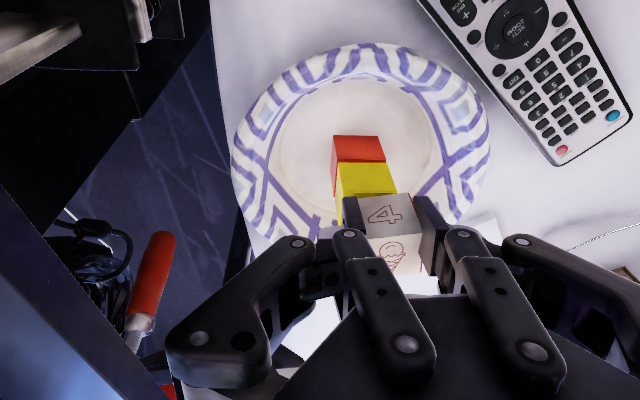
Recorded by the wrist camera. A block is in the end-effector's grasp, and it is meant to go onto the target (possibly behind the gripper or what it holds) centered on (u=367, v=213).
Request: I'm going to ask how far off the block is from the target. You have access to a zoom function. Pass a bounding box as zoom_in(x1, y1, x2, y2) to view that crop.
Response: zoom_in(300, 160, 440, 300)
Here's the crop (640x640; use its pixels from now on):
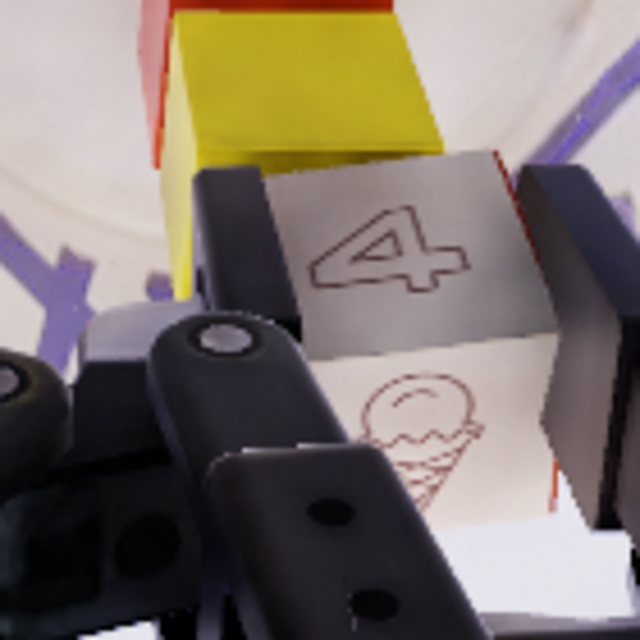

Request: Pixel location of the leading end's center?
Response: [364, 256]

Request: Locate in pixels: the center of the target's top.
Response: [309, 245]

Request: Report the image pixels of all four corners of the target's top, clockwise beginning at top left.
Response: [196, 151], [449, 148], [410, 330], [180, 335]

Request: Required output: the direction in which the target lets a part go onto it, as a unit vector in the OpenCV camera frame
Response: [-0.05, -0.63, 0.77]

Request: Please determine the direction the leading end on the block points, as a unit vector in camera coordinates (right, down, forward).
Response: [-0.04, -0.63, 0.78]

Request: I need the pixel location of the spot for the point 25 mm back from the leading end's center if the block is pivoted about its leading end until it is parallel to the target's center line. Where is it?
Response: [409, 420]

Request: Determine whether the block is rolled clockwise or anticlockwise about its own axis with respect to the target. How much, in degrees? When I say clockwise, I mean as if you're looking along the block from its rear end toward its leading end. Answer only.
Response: anticlockwise, 9°

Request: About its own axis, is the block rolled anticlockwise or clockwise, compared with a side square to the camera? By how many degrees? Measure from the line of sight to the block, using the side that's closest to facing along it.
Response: clockwise, 10°

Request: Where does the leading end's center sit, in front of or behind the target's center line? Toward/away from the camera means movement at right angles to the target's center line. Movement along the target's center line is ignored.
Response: in front

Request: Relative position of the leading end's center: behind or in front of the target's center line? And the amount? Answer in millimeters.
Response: in front, 3 mm

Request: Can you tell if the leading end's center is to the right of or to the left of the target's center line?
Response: right

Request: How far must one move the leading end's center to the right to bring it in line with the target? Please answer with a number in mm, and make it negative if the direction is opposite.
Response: -6

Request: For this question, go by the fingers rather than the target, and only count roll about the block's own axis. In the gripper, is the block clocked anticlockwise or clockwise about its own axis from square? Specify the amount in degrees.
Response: anticlockwise, 7°
